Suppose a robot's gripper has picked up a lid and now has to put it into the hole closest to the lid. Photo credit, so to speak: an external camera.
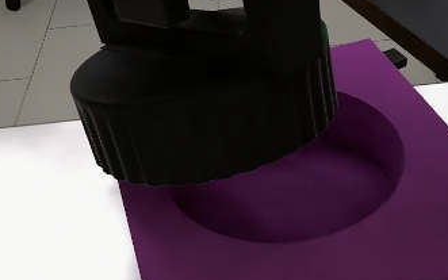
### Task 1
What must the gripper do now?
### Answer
Swing the lid's tail end 6° right and 12° closer to the camera, pivoting on its bottom. Move the lid 18 mm right and 2 mm closer to the camera. Then slide it straight in.
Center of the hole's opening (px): x=280, y=153
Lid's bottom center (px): x=213, y=122
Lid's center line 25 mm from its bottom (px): x=192, y=33
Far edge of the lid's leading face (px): x=216, y=78
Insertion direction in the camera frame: [0.10, 0.65, 0.75]
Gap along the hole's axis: 12 mm
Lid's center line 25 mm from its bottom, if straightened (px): x=202, y=41
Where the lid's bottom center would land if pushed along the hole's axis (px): x=218, y=154
